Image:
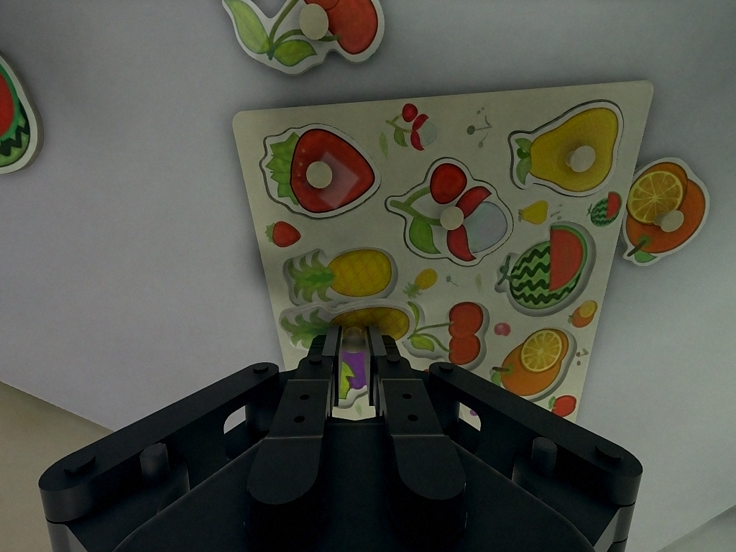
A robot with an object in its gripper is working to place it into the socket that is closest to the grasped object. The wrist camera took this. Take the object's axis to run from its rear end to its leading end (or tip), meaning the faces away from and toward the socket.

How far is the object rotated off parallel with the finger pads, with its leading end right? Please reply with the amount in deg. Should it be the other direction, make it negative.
0
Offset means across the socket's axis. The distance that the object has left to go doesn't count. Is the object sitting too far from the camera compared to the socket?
Yes
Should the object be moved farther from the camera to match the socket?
No
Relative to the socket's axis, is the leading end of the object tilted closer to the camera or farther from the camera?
Closer
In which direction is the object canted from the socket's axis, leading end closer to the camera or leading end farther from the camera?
Closer
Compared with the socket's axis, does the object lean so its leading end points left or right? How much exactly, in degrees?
Right, 1°
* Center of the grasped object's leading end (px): (349, 322)
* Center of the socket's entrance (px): (341, 279)
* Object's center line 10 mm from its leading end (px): (348, 339)
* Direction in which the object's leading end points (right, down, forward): [-0.03, -0.70, 0.71]
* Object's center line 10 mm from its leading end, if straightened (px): (349, 333)
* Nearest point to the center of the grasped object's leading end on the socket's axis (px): (341, 305)
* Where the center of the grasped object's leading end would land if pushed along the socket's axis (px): (348, 293)
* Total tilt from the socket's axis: 23°
